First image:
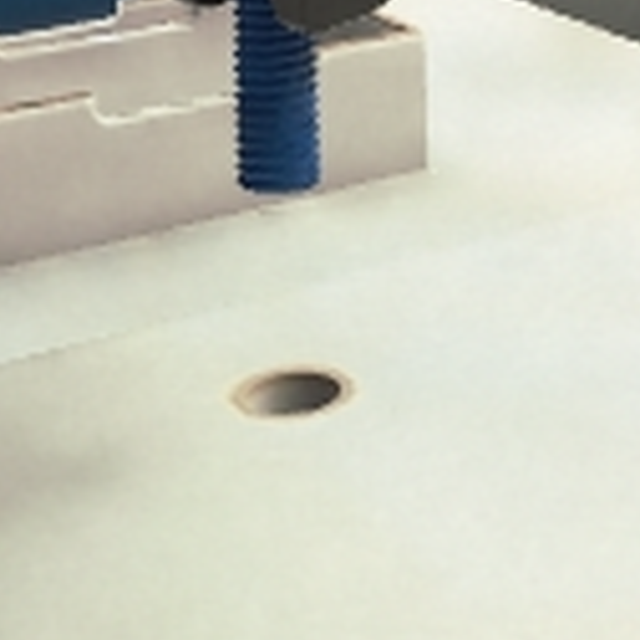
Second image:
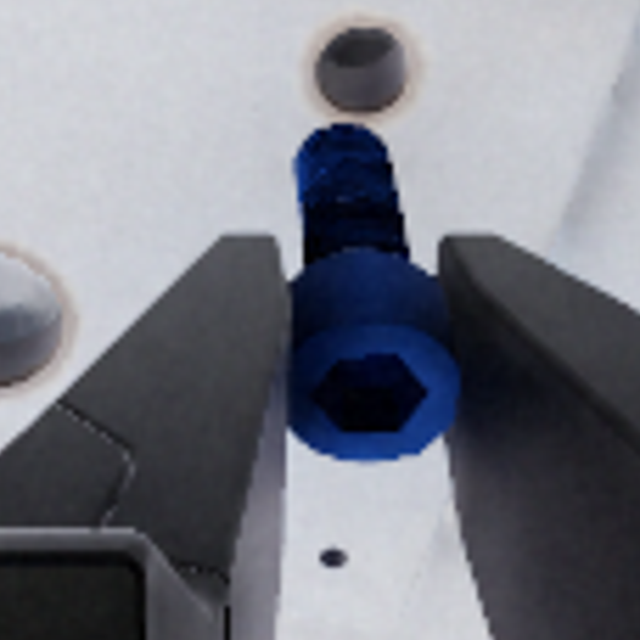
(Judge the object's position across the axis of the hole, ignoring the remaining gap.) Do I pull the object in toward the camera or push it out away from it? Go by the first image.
Push it out away from the camera, 5 mm.
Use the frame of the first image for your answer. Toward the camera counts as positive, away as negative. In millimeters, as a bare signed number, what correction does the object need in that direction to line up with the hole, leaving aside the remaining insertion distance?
-5
